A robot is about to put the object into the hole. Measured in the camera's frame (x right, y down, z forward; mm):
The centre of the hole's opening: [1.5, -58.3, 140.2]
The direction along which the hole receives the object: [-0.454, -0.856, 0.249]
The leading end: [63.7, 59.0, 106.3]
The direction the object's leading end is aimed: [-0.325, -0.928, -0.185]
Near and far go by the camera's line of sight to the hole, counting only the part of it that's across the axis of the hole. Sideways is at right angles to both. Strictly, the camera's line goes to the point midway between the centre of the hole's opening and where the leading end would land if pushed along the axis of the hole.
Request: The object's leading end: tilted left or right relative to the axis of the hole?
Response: right

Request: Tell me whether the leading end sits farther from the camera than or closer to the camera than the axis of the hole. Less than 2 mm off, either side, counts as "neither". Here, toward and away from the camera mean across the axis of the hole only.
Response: neither

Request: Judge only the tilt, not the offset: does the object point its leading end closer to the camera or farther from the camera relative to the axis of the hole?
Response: closer
